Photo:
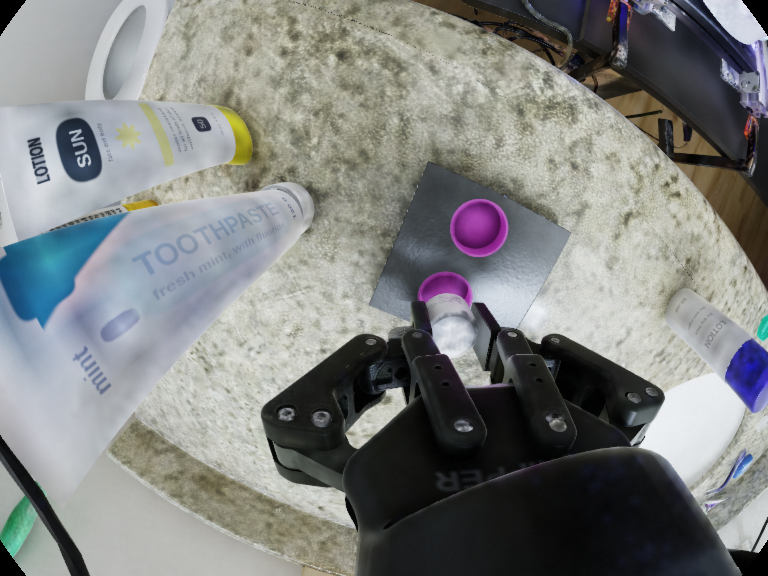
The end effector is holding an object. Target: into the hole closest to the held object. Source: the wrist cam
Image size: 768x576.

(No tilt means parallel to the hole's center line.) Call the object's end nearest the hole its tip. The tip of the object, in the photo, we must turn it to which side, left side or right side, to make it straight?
right
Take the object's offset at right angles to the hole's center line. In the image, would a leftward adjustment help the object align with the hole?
No
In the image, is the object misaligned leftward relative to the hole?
Yes
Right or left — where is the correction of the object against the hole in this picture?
Right
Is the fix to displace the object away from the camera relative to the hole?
No
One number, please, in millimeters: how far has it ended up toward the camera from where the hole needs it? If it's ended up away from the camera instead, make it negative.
-4.3 mm
